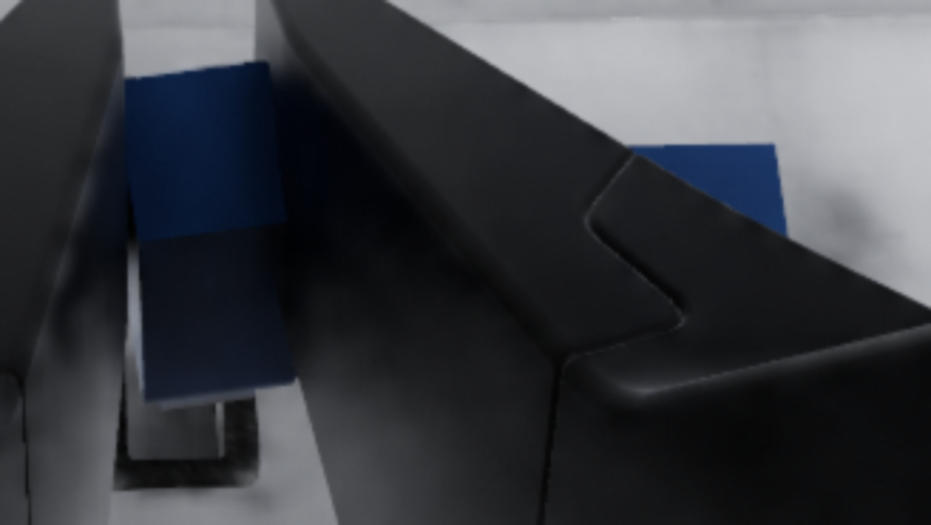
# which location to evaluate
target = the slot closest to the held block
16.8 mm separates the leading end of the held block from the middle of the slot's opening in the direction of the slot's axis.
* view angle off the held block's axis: 15.3 deg

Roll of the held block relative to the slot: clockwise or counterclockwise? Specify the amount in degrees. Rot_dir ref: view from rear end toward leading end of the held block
counterclockwise, 6.8 deg

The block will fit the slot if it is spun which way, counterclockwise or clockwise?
clockwise

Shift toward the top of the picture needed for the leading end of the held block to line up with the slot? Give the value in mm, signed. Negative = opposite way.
-2.1

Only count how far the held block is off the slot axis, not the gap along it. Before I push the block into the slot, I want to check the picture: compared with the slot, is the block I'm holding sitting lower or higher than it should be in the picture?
higher

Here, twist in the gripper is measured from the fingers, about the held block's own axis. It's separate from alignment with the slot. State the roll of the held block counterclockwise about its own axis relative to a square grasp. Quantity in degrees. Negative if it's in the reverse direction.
+5.9
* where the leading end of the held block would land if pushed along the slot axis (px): [173, 303]
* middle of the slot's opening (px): [172, 331]

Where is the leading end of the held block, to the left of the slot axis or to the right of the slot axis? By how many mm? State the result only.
right, 0.1 mm
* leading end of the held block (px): [185, 272]

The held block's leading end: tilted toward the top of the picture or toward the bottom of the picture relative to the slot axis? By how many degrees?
down, 6.9 deg
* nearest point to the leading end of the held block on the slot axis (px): [184, 303]
